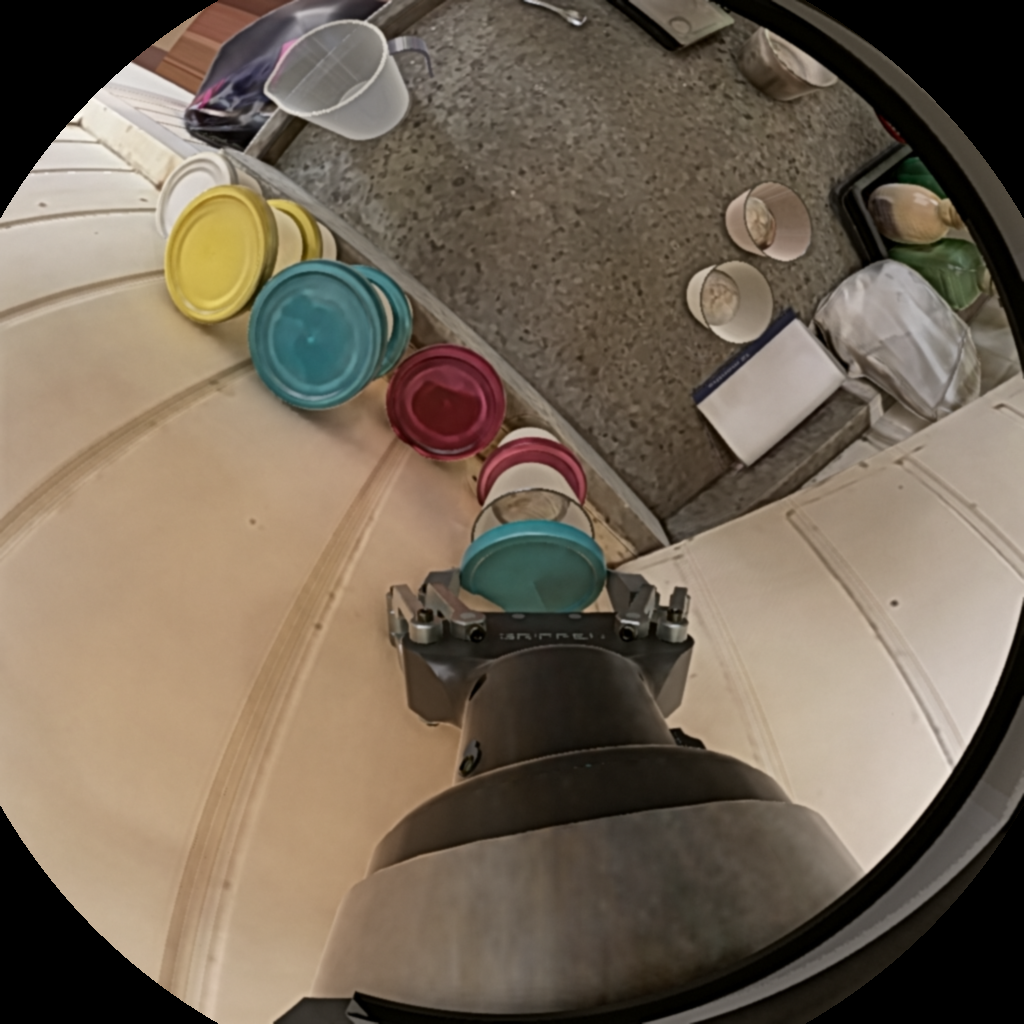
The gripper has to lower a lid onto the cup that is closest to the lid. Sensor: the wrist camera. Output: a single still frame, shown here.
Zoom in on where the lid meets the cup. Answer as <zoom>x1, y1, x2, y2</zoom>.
<zoom>420, 450, 630, 660</zoom>
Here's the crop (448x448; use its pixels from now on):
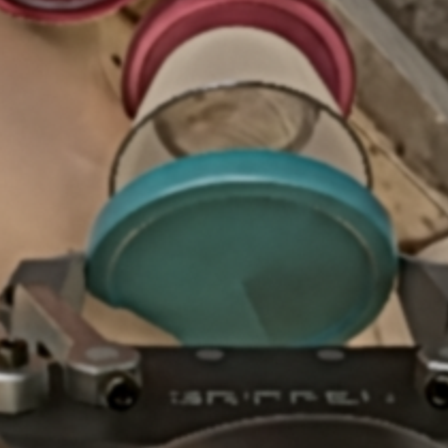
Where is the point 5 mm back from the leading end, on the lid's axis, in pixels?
[241, 277]
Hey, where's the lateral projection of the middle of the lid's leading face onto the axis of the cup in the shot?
[244, 265]
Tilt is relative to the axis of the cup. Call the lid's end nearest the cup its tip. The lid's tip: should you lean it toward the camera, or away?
away
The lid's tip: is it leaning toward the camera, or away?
toward
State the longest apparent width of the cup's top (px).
265 px
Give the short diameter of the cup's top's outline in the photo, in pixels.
211 px
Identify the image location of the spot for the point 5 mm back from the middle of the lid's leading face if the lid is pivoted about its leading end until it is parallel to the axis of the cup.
[241, 275]
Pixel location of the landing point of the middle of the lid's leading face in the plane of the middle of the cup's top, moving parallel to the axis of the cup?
[237, 196]
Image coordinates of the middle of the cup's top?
[241, 198]
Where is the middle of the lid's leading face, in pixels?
[241, 263]
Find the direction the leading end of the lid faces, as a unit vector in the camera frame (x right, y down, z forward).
[0.00, -0.67, 0.75]
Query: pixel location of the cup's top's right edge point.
[374, 191]
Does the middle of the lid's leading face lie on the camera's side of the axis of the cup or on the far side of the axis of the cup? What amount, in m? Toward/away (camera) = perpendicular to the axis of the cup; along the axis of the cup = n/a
Camera's side, 0.001 m
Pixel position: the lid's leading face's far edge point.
[245, 349]
